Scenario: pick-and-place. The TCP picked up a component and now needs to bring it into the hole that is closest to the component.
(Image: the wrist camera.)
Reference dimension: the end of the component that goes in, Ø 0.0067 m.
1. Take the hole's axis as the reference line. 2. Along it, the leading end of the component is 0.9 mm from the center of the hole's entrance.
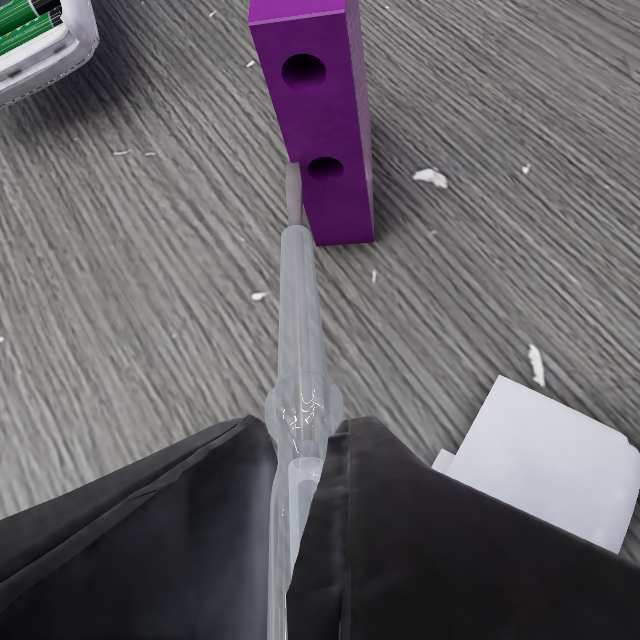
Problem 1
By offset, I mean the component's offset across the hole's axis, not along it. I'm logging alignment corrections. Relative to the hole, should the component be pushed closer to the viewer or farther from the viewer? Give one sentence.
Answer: It should be pushed farther from the viewer.

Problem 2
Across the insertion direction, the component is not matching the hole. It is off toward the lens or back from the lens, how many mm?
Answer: Toward the lens, 2.5 mm.

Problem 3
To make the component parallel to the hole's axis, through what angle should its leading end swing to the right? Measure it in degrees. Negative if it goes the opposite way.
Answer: 4

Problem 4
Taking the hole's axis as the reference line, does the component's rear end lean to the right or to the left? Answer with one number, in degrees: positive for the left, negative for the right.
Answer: -4

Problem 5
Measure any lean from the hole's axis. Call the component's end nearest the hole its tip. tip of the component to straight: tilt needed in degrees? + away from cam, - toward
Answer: -12°

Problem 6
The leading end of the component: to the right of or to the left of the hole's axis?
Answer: left
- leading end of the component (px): (293, 163)
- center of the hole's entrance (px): (325, 169)
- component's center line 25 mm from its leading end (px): (296, 241)
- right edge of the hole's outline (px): (343, 170)
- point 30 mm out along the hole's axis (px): (323, 281)
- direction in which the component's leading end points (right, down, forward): [-0.06, -0.80, 0.60]
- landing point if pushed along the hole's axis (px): (293, 161)
